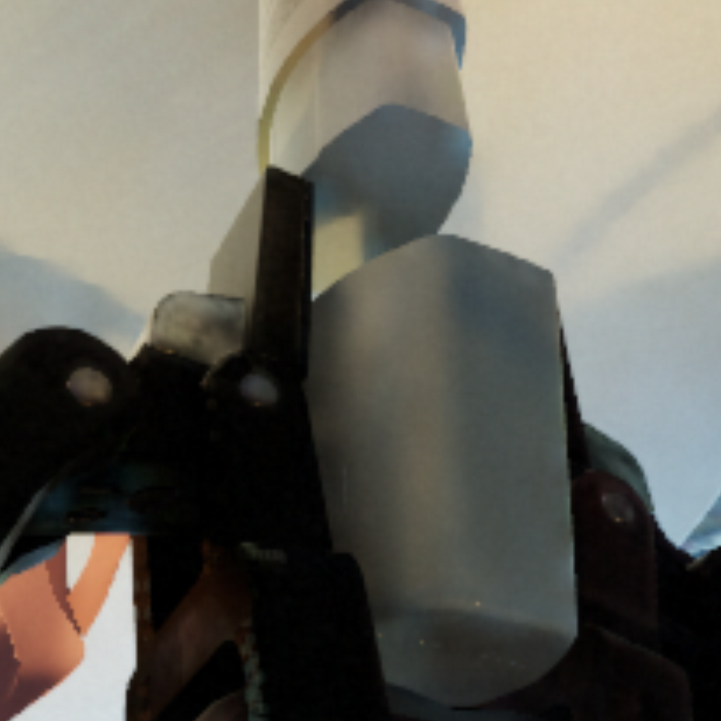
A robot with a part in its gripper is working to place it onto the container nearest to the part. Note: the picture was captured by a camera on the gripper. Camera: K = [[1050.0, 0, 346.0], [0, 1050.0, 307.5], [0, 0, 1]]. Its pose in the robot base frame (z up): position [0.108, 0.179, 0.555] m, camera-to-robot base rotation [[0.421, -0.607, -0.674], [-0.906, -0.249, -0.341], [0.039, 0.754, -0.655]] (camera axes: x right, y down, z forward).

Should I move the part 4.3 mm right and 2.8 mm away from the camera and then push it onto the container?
Not yet. That move goes the wrong way. Tilt the part's back end 6 degrees right and 7 degrees toward the camera, pivoting on its leading end. Shift the part 4.3 mm left and 2.8 mm away from the camera. Then slide it straight on.

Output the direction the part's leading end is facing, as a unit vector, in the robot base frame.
[0.15, -0.03, -0.99]

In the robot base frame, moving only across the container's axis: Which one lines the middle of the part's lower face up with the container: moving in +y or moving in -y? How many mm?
+y, 2.3 mm

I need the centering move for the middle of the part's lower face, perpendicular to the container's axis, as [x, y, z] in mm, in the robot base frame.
[-4.6, 2.3, 0.0]

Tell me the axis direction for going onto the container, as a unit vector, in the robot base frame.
[0.00, 0.00, -1.00]

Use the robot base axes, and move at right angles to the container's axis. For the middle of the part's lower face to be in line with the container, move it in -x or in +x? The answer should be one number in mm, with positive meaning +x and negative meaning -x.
-4.6
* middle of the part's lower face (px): (405, 339)
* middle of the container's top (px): (364, 211)
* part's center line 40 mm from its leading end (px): (398, 645)
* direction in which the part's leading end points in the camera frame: [0.05, -0.83, 0.56]
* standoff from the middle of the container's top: 27.7 mm
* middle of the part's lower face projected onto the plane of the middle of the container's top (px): (391, 195)
